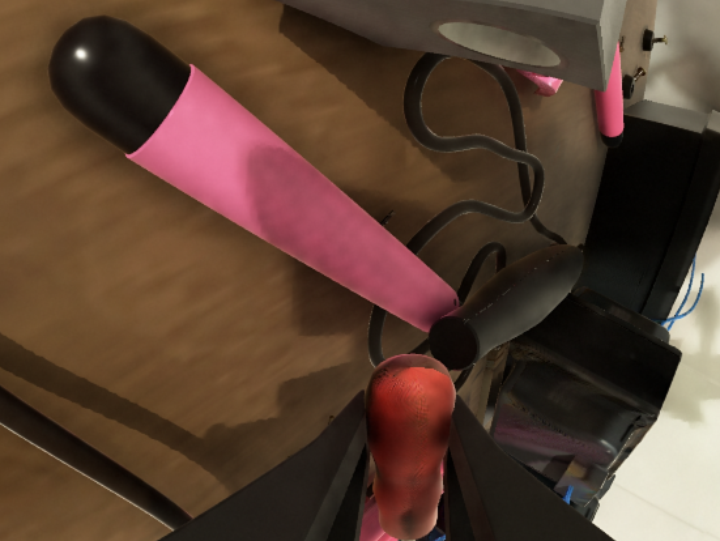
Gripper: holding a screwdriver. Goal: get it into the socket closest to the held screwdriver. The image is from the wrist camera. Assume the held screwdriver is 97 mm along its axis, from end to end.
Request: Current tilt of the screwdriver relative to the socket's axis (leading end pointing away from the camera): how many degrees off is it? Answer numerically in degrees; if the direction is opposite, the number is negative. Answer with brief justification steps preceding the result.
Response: If it were straight, the screwdriver would be seen about 122° from end-on
It's seen about 126° from end-on
Its back end leans 126 - 122 = 4° away from the camera, so its leading end points towards the camera
Final answer: -4
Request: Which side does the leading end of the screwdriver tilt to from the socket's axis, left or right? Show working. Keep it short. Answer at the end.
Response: Leading end at (410, 367)
50 mm back along its center line: (409, 498)
If it were straight, that would be at (369, 499)
The difference has a component of 38.0 px right
At about 3.35 px/mm, that's 38.0 / 3.35 = 11.3 mm
Its back end leans asin(11.3 / 50) = 13° that way, so its leading end points left
Final answer: Left
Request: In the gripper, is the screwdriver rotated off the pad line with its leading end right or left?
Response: Left
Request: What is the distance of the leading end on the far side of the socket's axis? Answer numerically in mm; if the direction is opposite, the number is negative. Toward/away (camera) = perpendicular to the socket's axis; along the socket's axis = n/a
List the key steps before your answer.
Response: Leading end at (410, 367), socket at (499, 45)
Gap along the axis ≈ 70.6 mm
Pushed straight in, it lands at (498, 44)
Its miss has a component of 0.2 px towards the camera
Scale that way ≈ 1.15 px/mm
Offset = 0.2 / 1.15 = 0.2 mm
Final answer: -0.2
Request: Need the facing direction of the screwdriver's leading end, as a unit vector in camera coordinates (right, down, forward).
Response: [-0.01, -0.91, -0.41]
